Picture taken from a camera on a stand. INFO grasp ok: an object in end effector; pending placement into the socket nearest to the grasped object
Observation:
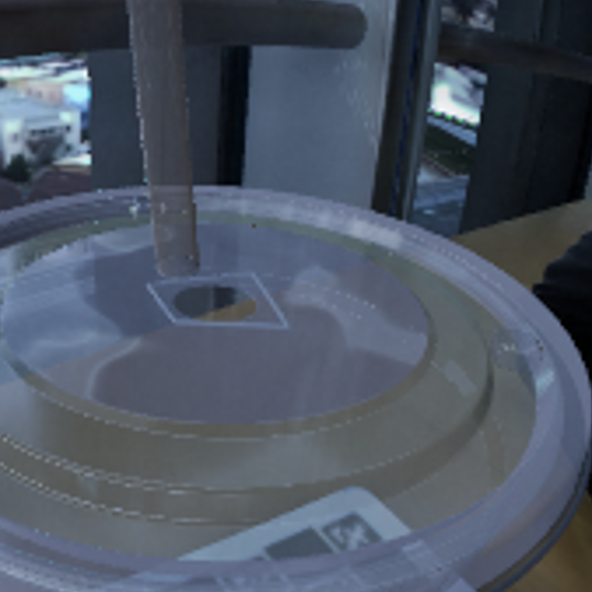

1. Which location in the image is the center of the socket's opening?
(226, 297)

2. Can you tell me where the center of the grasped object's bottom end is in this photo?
(178, 267)

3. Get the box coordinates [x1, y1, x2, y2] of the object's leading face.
[157, 256, 200, 279]

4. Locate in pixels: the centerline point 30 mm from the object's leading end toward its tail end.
(158, 53)

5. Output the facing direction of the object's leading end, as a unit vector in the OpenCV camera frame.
[0.02, 0.73, 0.68]

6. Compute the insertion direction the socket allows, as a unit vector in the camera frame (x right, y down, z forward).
[-0.06, 0.83, 0.56]

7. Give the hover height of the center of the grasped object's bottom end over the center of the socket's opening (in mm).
1.7 mm

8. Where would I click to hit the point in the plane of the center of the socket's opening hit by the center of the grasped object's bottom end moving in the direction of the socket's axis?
(178, 278)

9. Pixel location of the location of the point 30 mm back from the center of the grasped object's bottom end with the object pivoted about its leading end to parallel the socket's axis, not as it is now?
(182, 47)

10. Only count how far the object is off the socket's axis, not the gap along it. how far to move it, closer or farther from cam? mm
closer, 5.6 mm

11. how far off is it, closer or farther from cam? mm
farther, 5.6 mm

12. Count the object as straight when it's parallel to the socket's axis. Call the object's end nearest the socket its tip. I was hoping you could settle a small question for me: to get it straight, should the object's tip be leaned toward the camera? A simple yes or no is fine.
Yes

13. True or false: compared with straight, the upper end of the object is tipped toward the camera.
True
